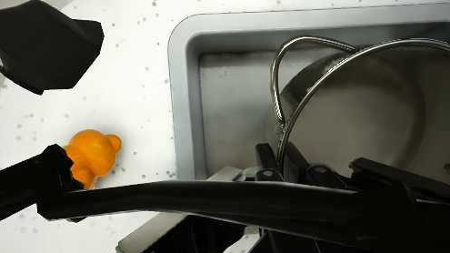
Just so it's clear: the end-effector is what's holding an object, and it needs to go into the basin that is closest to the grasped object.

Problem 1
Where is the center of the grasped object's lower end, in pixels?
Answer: (337, 128)

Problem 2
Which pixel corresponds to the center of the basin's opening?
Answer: (326, 126)

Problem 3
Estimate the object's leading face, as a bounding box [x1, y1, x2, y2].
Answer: [272, 60, 401, 188]

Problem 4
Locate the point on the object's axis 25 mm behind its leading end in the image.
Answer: (354, 138)

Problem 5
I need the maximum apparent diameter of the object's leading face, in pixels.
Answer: 139

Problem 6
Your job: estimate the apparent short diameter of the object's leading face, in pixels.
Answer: 117

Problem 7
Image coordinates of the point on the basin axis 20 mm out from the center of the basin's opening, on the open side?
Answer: (338, 130)

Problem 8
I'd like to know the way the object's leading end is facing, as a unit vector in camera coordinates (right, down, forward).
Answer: [-0.07, -0.29, 0.95]

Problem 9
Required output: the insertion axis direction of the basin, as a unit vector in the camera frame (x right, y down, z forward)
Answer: [-0.07, -0.18, 0.98]

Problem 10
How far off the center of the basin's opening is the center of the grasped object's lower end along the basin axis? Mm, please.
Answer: 17 mm

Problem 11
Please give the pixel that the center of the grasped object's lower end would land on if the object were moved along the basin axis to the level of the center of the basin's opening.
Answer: (327, 125)

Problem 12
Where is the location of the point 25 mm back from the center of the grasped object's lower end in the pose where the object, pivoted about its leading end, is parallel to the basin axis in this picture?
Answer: (355, 134)

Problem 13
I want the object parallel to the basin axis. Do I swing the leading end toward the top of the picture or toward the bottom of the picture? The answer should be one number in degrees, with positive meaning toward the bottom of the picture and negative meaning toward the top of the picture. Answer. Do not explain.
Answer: 6

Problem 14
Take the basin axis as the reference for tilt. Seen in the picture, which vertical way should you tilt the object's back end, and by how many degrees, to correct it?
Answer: Up, 6°

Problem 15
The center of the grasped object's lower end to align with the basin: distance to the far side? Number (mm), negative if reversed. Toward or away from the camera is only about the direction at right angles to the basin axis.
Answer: -1

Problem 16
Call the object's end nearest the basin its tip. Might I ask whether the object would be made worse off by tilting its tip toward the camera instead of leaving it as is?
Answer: Yes
